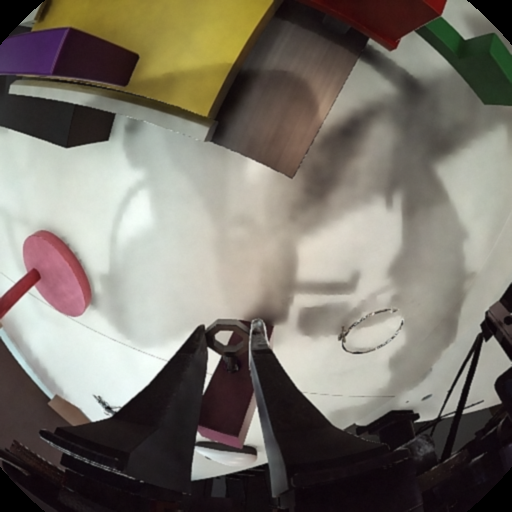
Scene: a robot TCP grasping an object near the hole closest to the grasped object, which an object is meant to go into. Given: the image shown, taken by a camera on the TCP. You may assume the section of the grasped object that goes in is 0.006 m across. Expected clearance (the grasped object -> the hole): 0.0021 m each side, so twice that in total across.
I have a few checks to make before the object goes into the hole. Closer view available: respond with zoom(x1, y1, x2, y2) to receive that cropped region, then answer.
zoom(180, 310, 280, 410)
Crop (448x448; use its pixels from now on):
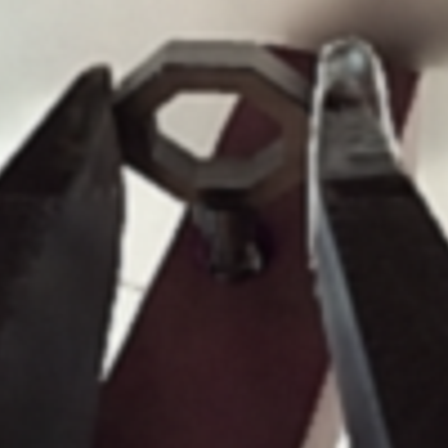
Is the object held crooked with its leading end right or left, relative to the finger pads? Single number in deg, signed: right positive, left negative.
-0.3
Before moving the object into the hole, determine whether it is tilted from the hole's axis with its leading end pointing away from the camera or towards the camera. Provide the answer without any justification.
Towards
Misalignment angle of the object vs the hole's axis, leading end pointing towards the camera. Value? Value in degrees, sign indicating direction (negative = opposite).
+6.2
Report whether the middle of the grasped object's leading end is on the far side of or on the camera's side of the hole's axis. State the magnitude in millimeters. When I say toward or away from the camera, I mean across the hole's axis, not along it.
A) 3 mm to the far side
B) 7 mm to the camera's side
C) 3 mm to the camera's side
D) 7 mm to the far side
B
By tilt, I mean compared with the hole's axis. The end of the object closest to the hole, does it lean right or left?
It leans left.
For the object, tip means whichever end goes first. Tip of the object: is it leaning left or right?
Left.
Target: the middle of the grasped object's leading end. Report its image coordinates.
(235, 277)
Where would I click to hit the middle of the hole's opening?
(235, 245)
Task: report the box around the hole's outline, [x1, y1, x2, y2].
[196, 214, 275, 278]
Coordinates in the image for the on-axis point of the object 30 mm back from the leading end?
(214, 100)
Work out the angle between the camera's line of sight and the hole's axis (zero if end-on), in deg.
33.6°
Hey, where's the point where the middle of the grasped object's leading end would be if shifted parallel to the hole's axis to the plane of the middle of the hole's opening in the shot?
(238, 293)
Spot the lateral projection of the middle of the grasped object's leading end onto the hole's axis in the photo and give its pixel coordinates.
(232, 228)
